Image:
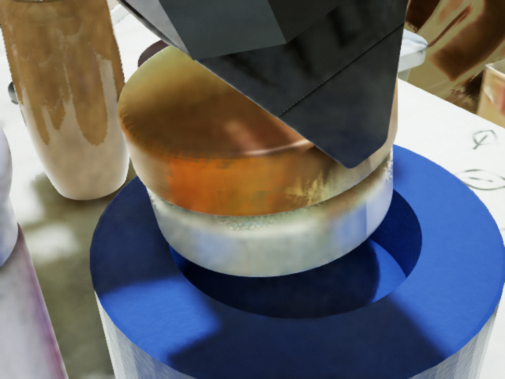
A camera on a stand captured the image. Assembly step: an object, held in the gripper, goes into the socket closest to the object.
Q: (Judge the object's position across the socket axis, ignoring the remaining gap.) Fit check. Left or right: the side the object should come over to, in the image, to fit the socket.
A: Right
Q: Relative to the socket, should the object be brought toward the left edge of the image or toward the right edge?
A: It should be brought toward the right edge.
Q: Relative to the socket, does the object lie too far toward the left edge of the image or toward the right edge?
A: It lies too far toward the left edge.
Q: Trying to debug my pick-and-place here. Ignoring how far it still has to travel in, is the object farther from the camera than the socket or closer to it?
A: Farther
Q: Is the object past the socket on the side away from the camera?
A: Yes
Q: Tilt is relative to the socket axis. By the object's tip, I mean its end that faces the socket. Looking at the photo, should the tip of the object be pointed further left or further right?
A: It should be pointed further left.
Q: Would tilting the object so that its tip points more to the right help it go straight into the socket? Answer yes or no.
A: no
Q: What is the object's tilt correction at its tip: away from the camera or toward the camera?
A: The tip needs 4° toward the camera.
